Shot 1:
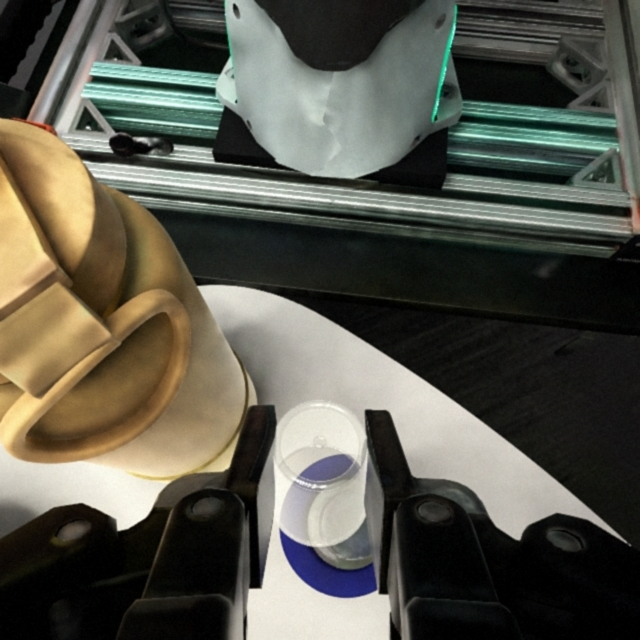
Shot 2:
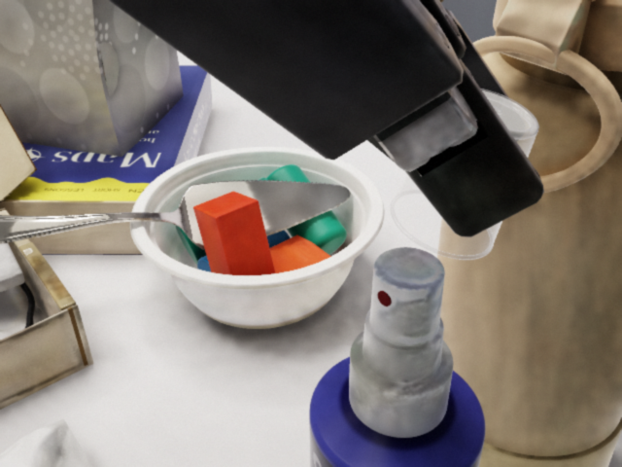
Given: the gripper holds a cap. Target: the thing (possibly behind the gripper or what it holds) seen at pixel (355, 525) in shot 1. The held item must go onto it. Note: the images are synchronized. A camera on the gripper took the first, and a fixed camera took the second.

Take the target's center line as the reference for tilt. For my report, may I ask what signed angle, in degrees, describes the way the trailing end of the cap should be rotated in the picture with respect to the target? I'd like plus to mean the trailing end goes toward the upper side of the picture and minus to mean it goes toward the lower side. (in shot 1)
-16°
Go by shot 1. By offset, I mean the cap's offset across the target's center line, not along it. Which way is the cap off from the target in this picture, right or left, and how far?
Left, 10 mm
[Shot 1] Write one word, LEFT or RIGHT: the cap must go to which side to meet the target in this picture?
RIGHT
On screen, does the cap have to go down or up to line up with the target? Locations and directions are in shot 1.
Down
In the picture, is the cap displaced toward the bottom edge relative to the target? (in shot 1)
No
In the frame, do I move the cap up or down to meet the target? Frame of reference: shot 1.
down
